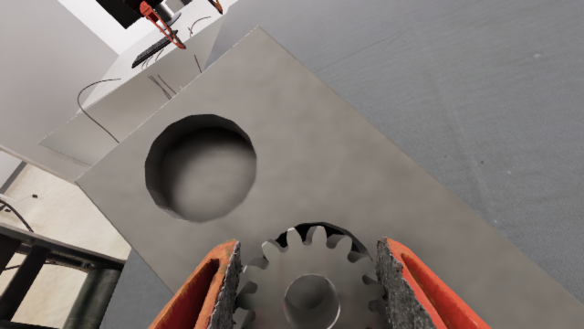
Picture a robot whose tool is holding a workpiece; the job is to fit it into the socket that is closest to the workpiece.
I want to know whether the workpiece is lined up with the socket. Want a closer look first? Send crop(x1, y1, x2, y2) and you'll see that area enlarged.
crop(140, 69, 400, 329)
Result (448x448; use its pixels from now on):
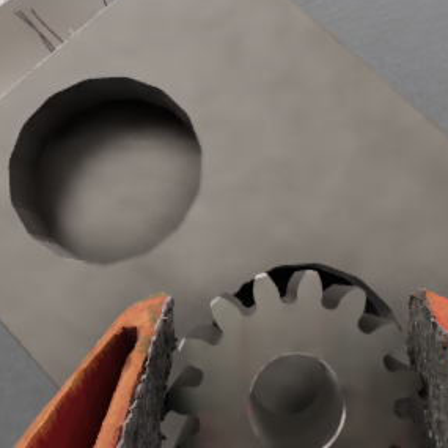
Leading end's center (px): (286, 374)
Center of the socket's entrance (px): (306, 370)
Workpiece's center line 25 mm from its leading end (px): (296, 404)
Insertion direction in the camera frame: [-0.02, 0.24, 0.97]
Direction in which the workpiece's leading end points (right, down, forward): [-0.02, 0.22, 0.98]
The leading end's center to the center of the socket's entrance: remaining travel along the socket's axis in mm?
Hard to tell from nearly end-on: about 0 to 11 mm. A side view would help.
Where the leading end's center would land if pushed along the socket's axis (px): (284, 369)
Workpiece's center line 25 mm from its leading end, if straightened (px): (295, 400)
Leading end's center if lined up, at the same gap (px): (310, 375)
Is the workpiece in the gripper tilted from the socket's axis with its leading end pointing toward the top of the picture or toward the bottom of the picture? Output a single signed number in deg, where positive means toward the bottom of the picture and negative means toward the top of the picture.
-1.3
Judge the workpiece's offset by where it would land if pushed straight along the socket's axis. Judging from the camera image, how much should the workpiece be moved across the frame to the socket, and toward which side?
5 mm toward the right
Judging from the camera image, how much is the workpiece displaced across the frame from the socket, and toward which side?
5 mm toward the left
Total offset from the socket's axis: 5 mm
